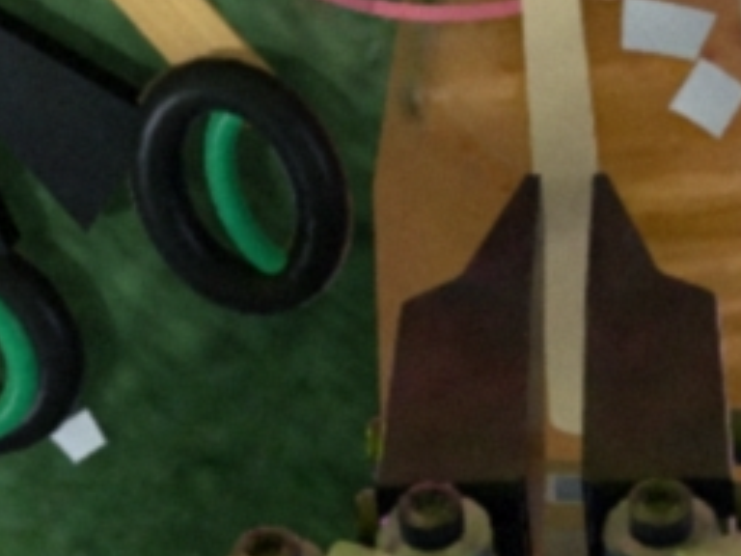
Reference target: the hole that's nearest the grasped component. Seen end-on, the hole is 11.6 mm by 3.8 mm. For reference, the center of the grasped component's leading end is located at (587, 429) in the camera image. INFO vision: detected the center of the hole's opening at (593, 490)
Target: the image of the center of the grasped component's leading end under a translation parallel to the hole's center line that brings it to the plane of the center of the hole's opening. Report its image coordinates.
(592, 478)
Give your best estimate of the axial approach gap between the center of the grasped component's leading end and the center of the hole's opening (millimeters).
13.6
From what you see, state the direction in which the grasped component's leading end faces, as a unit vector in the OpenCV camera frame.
[0.05, 0.70, 0.72]
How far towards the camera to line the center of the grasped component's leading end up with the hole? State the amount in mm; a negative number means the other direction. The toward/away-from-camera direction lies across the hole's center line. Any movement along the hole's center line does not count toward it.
1.9
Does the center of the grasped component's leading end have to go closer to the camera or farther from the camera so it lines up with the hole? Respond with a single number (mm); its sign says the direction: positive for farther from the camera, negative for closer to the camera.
-1.9
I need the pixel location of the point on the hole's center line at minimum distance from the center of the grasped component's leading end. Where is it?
(589, 442)
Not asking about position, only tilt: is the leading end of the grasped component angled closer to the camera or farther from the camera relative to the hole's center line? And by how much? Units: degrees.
6° closer
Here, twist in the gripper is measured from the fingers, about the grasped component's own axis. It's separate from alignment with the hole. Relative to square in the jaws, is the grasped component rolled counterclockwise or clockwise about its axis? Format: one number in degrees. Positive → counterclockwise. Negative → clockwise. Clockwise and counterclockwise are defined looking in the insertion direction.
0
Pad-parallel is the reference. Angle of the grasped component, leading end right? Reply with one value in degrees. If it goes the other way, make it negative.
0
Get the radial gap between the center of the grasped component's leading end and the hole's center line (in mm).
1.9
